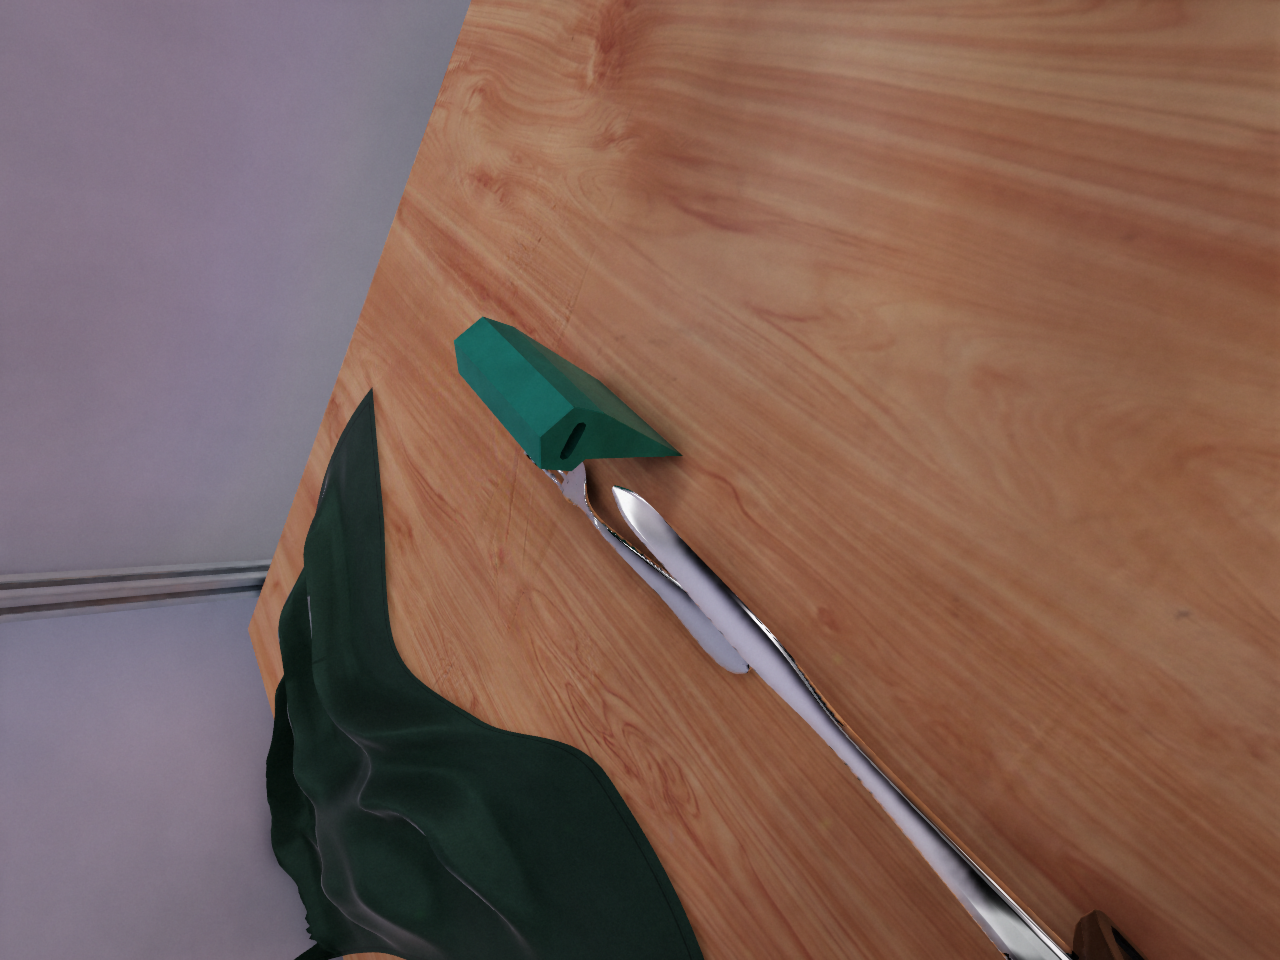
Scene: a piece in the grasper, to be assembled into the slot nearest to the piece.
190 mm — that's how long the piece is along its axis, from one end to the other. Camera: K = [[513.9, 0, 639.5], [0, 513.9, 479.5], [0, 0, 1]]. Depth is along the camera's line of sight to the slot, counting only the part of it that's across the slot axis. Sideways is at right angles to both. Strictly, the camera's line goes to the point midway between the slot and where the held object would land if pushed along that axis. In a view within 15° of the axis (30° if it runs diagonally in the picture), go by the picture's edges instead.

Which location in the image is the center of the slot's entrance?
(572, 441)
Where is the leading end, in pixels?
(613, 487)
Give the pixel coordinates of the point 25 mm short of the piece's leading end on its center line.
(659, 538)
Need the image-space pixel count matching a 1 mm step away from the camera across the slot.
2.0
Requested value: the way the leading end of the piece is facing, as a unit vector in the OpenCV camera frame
[-0.59, -0.62, 0.51]
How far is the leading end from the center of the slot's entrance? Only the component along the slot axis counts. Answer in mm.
14.3 mm
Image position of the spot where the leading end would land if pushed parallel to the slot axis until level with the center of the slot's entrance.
(590, 462)
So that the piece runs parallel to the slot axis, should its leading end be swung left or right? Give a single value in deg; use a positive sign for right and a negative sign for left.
-1
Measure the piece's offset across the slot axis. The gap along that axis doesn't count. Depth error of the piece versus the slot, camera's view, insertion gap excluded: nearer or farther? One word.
farther
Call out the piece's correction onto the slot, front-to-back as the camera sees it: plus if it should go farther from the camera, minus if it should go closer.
-15.0 mm
